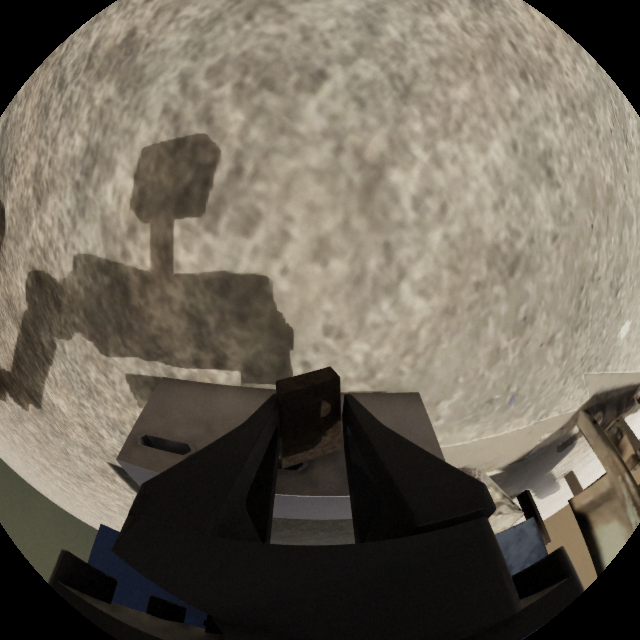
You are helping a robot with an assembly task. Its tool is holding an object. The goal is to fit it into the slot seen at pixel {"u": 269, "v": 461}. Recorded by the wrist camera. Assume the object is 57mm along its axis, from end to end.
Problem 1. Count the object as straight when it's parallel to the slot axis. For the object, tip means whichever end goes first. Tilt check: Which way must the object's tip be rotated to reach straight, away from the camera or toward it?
The tip must be rotated 4° away from the camera.
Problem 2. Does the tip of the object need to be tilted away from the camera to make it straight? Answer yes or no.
yes
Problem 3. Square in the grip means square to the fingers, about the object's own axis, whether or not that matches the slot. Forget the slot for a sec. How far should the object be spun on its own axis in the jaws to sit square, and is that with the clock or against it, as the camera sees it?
23 degrees with the clock
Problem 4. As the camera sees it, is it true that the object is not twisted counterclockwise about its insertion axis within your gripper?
No
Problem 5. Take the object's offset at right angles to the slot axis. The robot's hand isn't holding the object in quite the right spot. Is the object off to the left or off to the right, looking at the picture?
It's off to the right.
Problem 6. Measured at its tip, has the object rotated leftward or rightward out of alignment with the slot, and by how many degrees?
Rightward, 4°
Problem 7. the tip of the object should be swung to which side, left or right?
left
